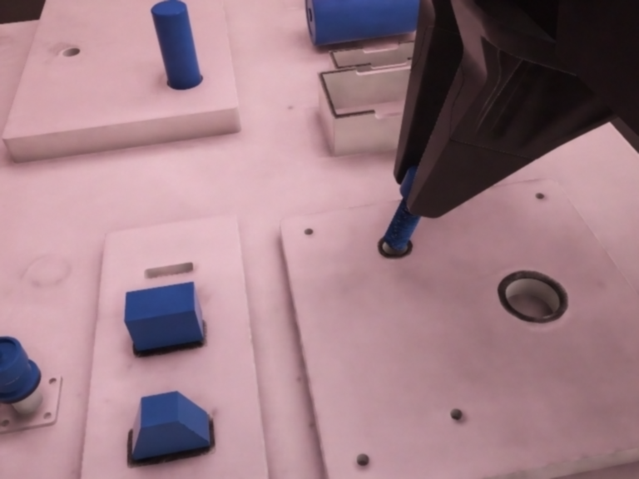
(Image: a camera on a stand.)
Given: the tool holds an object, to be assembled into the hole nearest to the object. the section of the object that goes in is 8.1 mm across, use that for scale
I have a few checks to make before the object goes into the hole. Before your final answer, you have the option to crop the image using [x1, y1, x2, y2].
[340, 210, 440, 310]
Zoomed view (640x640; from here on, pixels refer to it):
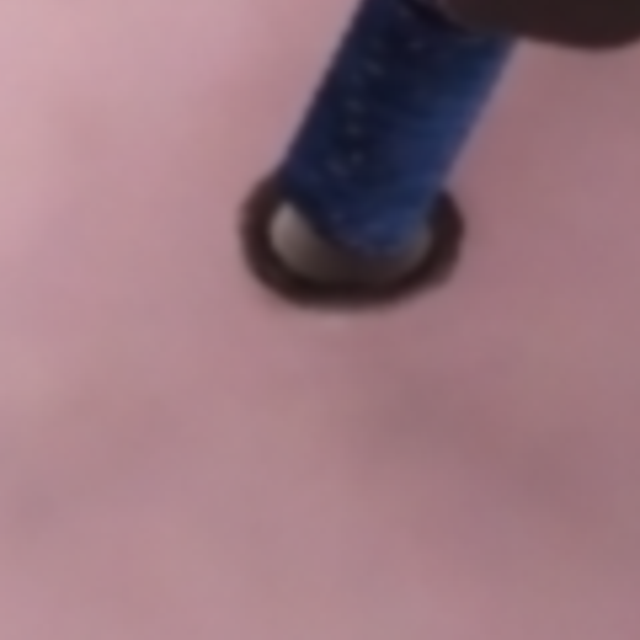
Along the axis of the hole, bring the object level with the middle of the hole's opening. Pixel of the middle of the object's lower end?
(338, 316)
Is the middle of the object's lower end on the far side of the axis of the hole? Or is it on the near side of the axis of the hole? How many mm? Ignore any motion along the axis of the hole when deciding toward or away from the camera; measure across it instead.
near side, 6.7 mm
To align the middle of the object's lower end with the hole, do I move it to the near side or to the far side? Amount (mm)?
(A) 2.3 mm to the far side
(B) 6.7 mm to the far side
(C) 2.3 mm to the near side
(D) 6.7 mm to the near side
B
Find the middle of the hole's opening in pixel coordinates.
(350, 230)
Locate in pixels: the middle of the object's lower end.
(345, 205)
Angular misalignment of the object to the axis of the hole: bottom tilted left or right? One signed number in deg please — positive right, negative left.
-19
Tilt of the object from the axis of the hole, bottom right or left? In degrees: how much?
left, 19°
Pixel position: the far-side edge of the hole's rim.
(353, 174)
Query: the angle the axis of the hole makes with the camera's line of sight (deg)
45°
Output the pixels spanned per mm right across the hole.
18.0
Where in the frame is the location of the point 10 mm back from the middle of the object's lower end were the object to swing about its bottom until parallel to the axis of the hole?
(353, 68)
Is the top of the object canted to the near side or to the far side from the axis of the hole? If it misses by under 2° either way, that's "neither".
far side
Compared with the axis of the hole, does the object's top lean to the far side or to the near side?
far side
